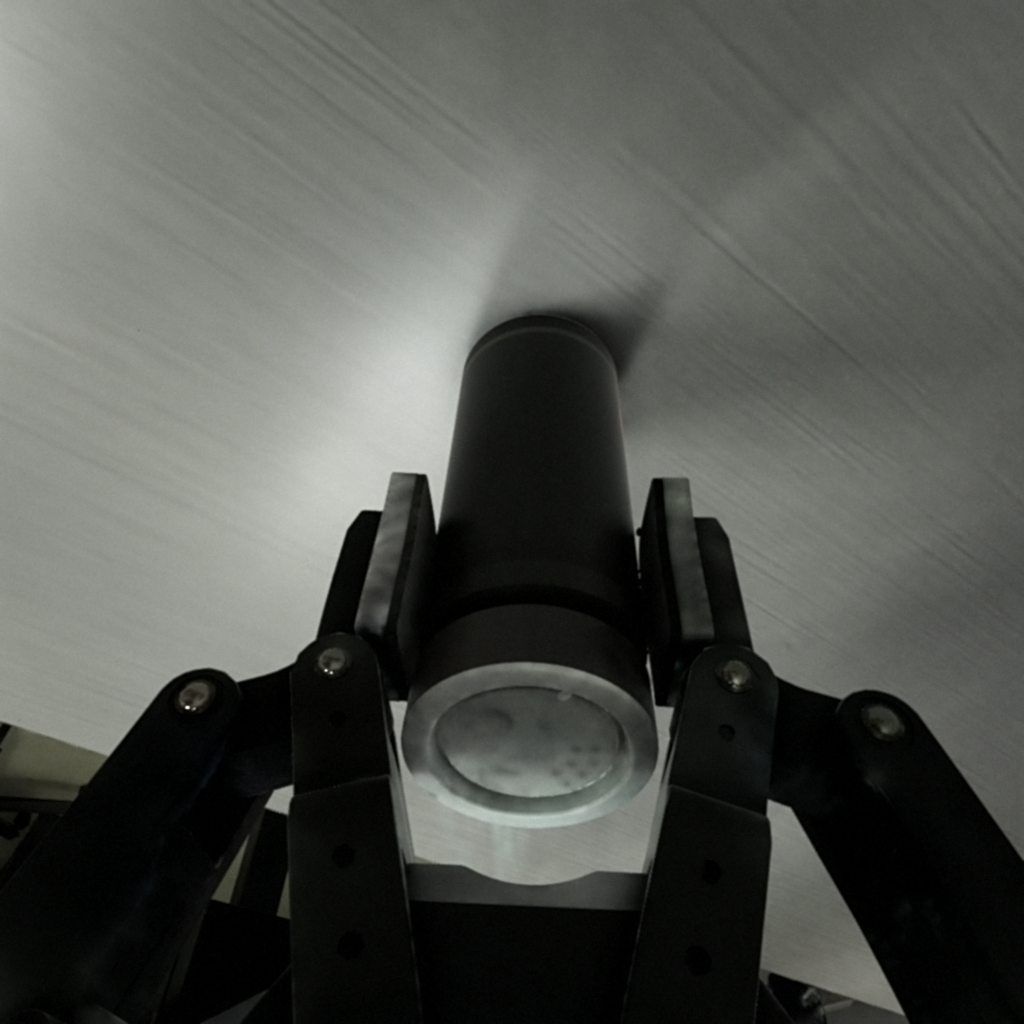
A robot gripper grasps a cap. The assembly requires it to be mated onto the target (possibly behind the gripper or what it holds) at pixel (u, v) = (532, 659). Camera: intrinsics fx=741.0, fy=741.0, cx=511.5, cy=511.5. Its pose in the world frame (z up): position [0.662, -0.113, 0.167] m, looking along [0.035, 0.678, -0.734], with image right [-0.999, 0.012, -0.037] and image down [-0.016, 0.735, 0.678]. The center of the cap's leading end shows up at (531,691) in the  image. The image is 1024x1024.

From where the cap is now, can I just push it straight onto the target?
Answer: No. Swing the cap's rear end 7.0° further from the camera, pivoting on its leading end. Then guide it straight on.

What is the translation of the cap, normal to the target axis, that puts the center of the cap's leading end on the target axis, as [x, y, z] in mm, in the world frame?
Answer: [-0.2, -0.2, 0.0]

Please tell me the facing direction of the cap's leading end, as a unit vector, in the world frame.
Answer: [-0.01, 0.12, -0.99]

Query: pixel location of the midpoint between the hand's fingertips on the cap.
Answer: (537,503)

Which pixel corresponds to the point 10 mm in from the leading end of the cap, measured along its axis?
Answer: (529,740)

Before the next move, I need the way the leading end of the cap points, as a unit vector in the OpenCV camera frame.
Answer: [0.05, -0.58, 0.81]

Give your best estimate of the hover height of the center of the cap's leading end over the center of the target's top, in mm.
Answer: 6.4 mm

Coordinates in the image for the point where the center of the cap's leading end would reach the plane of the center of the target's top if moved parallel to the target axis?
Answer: (531,660)

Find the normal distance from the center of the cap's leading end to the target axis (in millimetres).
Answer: 0.3 mm
